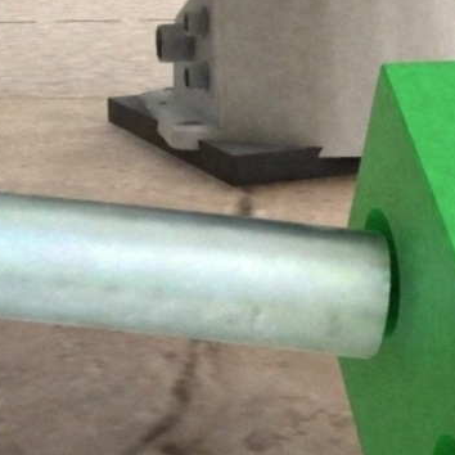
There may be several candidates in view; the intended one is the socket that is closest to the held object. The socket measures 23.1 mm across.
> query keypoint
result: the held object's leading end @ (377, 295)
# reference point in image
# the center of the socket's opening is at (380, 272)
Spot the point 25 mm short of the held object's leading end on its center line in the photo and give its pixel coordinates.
(230, 280)
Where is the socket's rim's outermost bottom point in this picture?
(385, 339)
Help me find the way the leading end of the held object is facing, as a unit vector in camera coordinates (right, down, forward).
[1.00, 0.10, -0.01]
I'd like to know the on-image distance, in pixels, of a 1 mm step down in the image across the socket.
5.7
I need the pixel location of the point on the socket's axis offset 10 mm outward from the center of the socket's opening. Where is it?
(324, 275)
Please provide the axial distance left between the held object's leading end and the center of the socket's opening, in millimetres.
3.0
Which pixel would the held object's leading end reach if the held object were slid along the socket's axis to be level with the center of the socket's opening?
(394, 294)
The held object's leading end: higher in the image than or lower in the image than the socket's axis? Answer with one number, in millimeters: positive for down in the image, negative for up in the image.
3.8
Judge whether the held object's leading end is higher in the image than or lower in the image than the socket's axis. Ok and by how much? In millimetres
3.8 mm lower
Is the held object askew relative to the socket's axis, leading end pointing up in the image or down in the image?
down
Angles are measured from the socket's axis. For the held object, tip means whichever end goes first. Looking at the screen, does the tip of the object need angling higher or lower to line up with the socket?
Higher
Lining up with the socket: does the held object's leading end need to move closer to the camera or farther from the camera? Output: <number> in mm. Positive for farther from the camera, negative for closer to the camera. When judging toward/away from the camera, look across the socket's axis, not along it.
7.8
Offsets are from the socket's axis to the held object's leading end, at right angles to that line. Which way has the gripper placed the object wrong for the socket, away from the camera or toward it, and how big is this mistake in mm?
Toward the camera, 7.8 mm.
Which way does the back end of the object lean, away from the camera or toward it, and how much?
Away from the camera, 3 degrees.
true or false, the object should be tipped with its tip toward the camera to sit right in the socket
false
